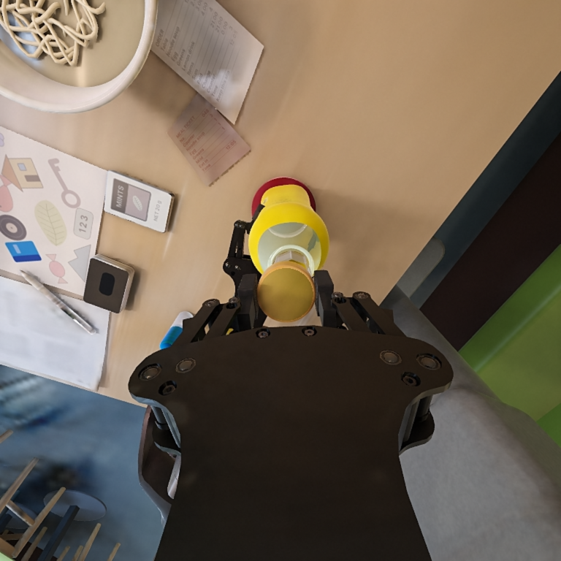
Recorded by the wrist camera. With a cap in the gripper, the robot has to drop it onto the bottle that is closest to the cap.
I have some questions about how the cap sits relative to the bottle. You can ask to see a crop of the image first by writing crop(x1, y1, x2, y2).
crop(240, 240, 340, 340)
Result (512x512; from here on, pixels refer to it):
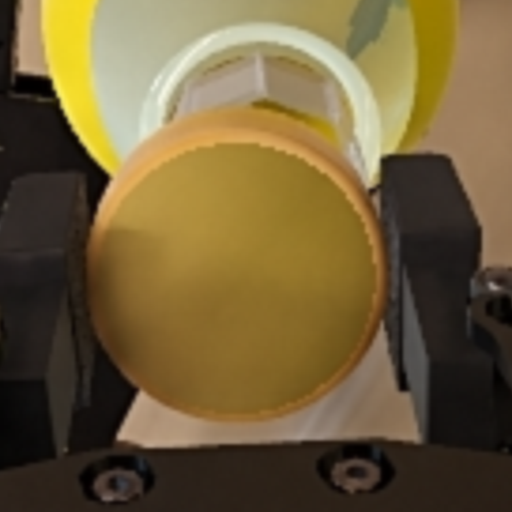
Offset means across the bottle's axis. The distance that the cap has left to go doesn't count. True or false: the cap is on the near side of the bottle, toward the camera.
True
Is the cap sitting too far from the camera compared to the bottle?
No
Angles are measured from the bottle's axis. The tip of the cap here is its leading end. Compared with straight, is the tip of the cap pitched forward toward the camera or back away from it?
The tip is pitched back away from the camera.
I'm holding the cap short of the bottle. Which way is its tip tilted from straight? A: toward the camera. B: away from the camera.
B
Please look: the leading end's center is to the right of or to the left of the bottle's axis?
Left
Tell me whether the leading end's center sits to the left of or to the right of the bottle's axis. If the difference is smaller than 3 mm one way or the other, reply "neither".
Left
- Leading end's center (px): (236, 247)
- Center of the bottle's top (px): (264, 186)
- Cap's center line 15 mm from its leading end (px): (236, 278)
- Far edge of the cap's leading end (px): (246, 383)
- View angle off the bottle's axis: 25.5°
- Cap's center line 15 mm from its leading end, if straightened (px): (239, 317)
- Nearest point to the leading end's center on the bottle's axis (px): (270, 251)
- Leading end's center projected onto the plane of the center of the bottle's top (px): (233, 182)
